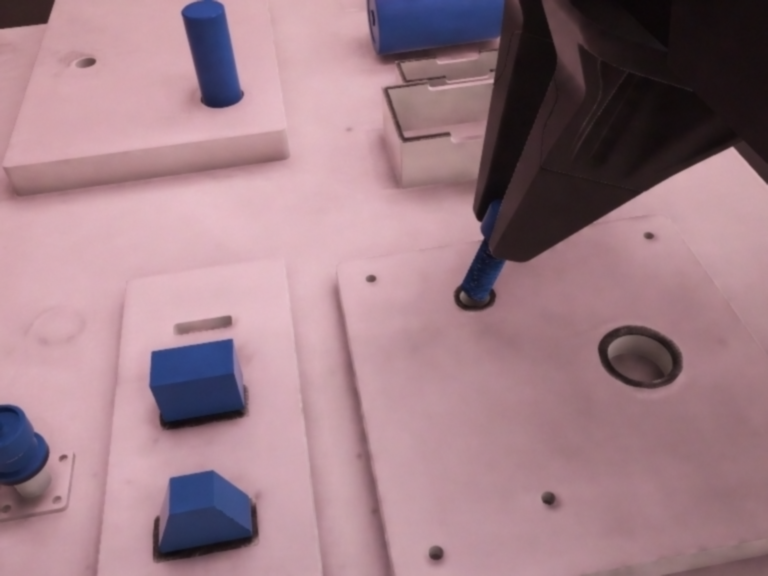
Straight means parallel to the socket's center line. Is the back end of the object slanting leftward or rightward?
It slants rightward.
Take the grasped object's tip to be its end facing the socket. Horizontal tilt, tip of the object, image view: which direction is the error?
Left
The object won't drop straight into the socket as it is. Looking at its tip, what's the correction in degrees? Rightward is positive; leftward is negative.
+19°
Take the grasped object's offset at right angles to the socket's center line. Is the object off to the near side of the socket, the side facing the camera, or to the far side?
near
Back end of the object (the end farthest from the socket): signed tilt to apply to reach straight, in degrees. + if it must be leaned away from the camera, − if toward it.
-9°
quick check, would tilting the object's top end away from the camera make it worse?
yes
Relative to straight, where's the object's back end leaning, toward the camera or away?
It's leaning away from the camera.
